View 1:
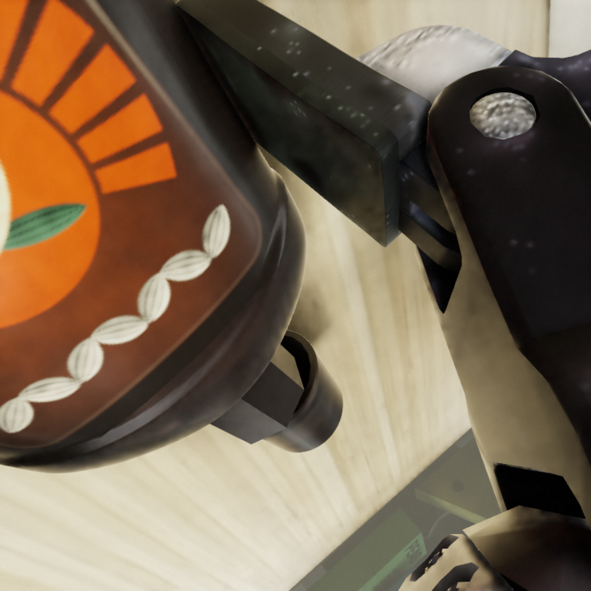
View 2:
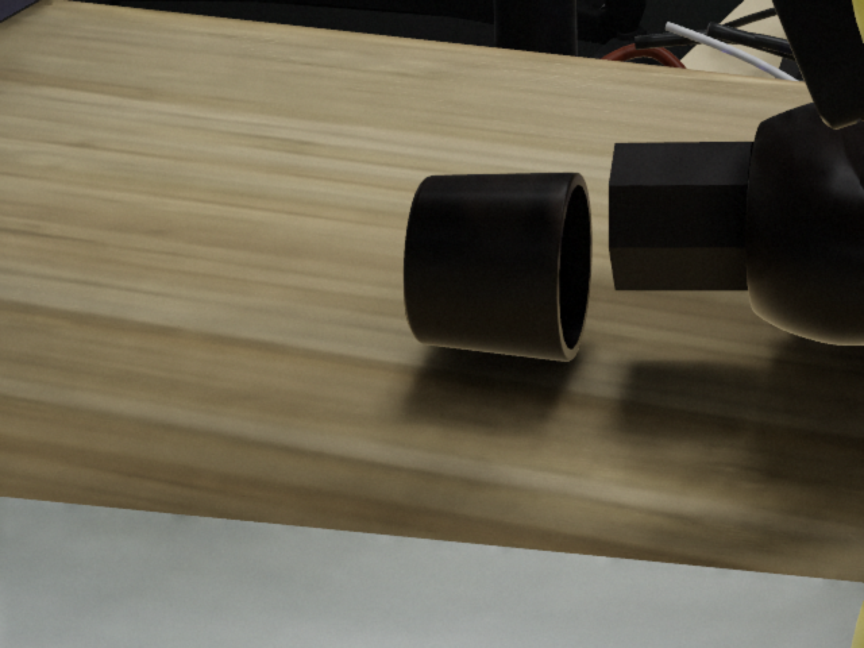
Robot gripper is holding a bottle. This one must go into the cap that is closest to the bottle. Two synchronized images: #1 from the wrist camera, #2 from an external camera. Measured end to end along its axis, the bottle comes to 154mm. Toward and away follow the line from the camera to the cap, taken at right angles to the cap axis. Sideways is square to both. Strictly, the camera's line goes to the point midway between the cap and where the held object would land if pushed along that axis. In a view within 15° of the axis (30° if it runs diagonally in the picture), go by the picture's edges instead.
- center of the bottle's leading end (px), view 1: (259, 393)
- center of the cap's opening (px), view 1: (266, 376)
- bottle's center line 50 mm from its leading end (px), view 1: (117, 295)
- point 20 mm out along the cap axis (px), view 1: (229, 342)
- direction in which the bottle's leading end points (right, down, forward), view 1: [0.43, 0.51, 0.74]
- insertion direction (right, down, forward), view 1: [0.42, 0.56, 0.71]
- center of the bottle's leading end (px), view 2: (619, 216)
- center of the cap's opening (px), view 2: (575, 267)
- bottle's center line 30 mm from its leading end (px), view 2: (801, 215)
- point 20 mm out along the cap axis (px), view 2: (694, 273)
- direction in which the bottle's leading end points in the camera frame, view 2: [-0.98, 0.00, 0.21]
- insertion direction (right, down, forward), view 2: [-0.97, -0.05, 0.23]
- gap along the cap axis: 7.0 mm
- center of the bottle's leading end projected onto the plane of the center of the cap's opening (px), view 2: (578, 214)
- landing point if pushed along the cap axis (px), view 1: (271, 403)
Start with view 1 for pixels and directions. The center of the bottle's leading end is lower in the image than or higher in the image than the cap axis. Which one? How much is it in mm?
lower, 4.7 mm
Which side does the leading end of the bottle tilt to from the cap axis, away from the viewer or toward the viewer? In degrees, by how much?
away, 2 degrees
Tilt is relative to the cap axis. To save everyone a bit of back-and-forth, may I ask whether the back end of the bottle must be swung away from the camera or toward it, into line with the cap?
Away
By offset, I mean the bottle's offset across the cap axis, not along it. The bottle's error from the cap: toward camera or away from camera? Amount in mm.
Toward camera, 7.3 mm.
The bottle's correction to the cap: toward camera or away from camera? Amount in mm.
Away from camera, 7.3 mm.
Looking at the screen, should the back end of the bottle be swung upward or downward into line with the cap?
upward
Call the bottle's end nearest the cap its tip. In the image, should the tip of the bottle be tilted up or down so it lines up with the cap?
down
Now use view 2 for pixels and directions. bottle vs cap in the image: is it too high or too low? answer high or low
high
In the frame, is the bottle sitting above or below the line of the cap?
Above
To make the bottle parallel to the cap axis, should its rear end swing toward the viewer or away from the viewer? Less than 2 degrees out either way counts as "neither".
neither
